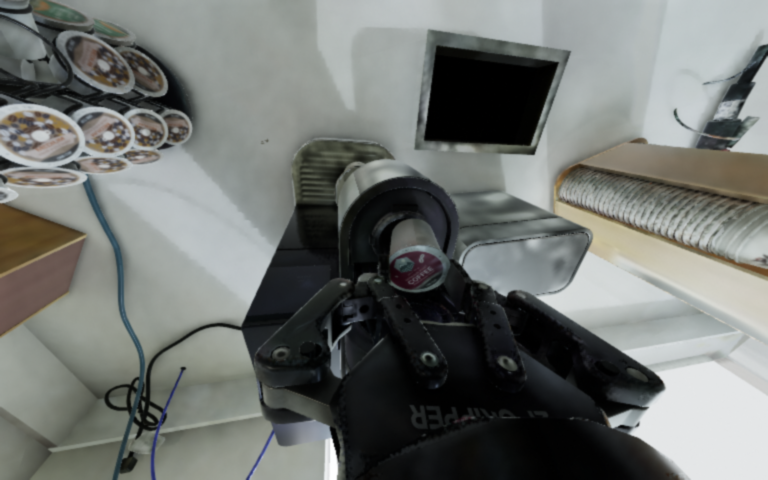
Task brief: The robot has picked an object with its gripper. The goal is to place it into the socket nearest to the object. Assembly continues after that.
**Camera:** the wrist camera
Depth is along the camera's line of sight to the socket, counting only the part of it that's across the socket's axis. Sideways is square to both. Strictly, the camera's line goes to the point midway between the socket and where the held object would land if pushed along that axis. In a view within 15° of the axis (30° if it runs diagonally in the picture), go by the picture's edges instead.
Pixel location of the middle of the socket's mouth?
[402, 240]

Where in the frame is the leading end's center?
[412, 235]

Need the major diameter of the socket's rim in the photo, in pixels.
49 px

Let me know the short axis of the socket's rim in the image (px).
41 px

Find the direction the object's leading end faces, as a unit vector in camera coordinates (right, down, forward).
[0.02, -0.61, 0.79]

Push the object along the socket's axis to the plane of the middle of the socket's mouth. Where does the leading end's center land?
[410, 232]

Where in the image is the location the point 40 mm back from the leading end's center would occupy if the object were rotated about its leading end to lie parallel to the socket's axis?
[427, 259]

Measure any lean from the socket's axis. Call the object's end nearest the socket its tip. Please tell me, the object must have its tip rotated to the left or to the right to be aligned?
To the left.

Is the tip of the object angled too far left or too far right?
Too far right

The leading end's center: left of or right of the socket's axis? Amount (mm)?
right, 9.8 mm

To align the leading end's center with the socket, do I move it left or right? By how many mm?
left, 9.8 mm

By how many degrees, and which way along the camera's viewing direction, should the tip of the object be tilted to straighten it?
2° away from the camera

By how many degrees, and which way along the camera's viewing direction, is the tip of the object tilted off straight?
2° toward the camera

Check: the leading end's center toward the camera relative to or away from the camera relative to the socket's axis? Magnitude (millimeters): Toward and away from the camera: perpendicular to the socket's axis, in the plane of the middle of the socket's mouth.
toward, 3.6 mm
